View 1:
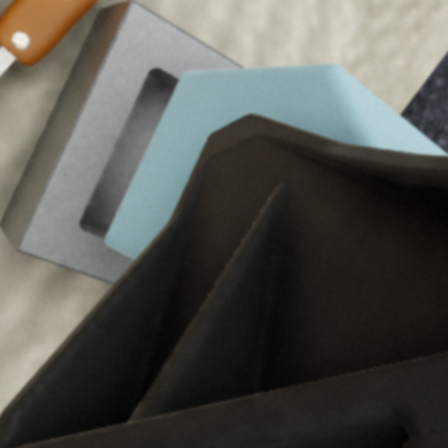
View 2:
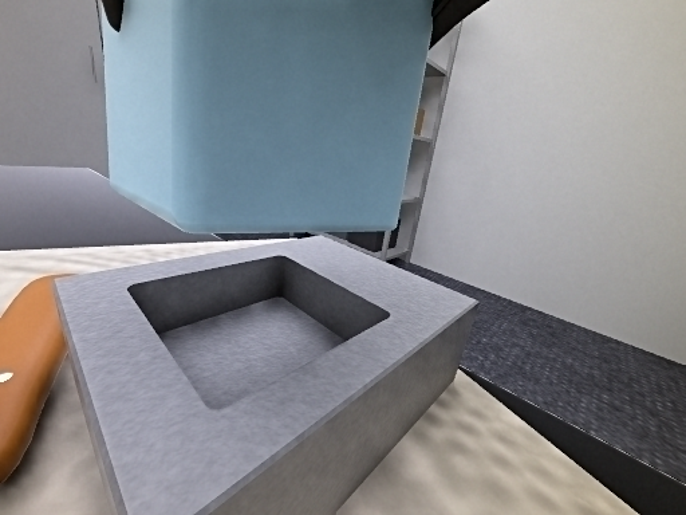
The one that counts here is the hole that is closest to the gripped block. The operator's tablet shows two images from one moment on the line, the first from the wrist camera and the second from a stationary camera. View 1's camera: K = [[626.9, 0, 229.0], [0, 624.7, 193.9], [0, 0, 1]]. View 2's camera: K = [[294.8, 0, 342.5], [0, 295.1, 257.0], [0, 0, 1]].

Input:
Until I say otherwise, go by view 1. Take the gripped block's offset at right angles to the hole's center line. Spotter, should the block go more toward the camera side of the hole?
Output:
No

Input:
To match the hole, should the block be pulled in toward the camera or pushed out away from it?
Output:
Pushed out

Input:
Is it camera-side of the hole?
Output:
Yes.

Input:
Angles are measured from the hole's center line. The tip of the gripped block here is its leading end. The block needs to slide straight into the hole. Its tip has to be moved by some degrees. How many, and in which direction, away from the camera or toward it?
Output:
6 degrees, away from the camera.

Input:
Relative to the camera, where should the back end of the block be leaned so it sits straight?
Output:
Toward the camera

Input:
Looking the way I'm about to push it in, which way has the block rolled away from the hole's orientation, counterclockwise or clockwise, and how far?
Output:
Clockwise, 2°.

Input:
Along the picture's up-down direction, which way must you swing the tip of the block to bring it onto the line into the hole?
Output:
Upward

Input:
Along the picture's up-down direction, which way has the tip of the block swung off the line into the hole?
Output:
Downward

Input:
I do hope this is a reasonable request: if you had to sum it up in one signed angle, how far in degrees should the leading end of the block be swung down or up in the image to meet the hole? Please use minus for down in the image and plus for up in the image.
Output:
+4°
